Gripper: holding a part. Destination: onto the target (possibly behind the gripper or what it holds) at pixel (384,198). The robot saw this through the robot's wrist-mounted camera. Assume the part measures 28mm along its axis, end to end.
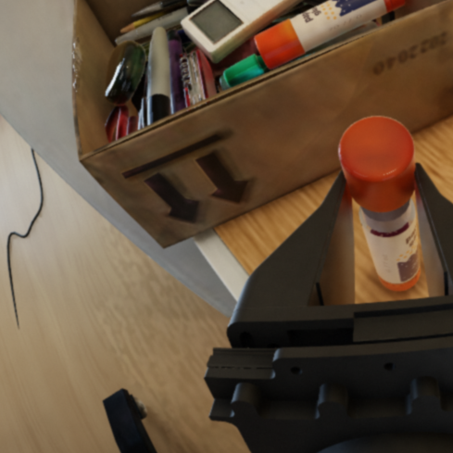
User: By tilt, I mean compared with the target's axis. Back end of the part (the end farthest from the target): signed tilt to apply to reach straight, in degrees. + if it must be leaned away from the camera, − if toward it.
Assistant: 6°
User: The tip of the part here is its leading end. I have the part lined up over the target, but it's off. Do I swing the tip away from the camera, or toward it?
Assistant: Toward the camera.
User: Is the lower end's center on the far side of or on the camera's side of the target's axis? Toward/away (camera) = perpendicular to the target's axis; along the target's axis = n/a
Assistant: Camera's side
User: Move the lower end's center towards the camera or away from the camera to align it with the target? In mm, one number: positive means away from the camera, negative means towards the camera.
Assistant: 2.1
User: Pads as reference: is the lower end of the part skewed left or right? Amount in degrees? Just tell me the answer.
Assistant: 1 degree left
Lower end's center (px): (381, 181)
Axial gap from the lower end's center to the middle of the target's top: 18.1 mm
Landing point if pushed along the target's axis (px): (385, 203)
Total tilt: 6 degrees
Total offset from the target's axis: 2.1 mm
